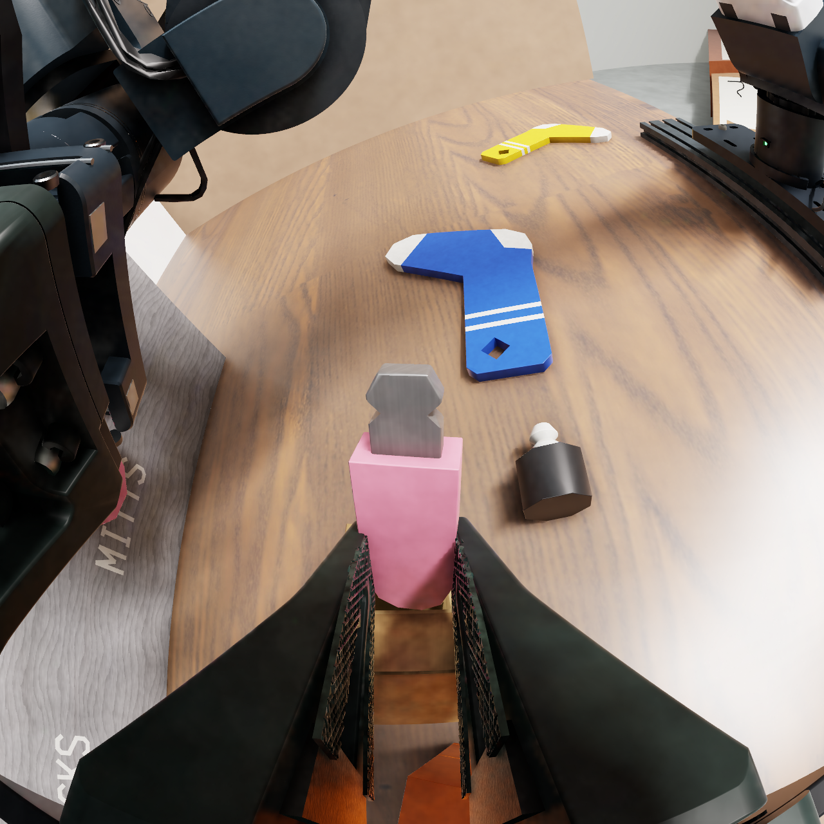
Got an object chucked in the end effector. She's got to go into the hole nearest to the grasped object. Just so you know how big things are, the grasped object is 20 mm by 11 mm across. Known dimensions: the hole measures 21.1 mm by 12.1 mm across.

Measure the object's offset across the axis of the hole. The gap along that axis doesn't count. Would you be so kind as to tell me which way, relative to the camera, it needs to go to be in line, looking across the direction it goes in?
Away from the camera
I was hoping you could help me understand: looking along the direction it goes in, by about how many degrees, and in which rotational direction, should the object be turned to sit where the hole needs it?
12° counterclockwise
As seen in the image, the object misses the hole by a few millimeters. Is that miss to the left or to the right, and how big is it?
To the right, 0.7 mm
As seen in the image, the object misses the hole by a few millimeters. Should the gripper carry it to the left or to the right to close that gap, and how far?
To the left, 0.7 mm
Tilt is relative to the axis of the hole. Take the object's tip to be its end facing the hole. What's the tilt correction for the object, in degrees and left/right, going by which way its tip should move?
3° left
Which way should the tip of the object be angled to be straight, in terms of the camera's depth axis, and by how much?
Toward the camera, 6°
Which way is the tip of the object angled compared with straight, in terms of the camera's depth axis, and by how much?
Away from the camera, 6°
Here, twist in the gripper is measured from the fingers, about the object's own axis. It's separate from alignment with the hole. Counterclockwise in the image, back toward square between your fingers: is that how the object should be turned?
Yes
